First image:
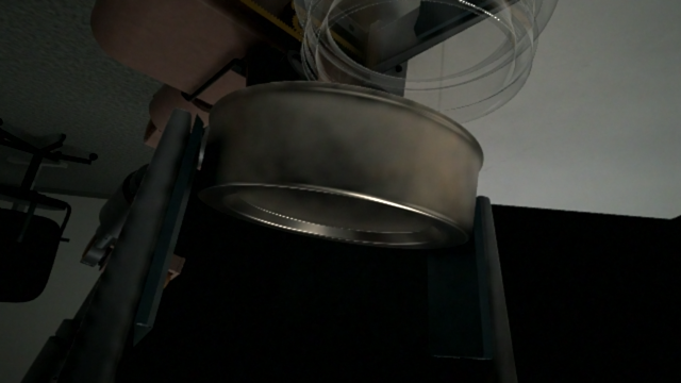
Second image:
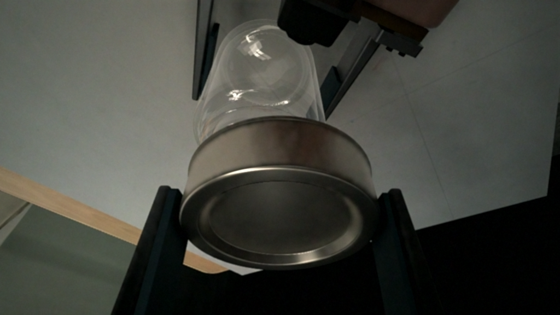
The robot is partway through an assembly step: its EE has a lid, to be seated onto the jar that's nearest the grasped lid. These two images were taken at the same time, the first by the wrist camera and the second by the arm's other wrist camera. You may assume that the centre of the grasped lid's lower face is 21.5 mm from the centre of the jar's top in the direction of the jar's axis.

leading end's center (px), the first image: (344,153)
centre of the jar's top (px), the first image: (408,79)
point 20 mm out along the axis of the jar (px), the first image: (401,145)
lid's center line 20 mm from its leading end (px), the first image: (332,222)
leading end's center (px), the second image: (279,187)
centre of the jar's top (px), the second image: (257,167)
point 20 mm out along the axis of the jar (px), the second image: (255,200)
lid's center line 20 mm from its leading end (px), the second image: (279,231)
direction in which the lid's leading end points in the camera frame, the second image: [0.00, -0.71, 0.70]
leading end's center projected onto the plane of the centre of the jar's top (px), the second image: (279,150)
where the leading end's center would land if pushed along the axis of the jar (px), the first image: (354,87)

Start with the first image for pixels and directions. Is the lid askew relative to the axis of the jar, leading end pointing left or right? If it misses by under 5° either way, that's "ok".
ok

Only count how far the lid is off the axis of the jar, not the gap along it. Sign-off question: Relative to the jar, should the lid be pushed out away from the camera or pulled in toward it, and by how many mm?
In toward the camera, 7 mm

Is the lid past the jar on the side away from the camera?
Yes

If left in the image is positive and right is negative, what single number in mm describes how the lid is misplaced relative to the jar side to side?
+15 mm

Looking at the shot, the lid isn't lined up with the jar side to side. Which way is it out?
Left

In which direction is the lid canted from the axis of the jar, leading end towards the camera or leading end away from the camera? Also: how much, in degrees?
towards, 1.2°

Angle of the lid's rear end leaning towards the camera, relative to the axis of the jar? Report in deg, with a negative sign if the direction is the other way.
-1.2
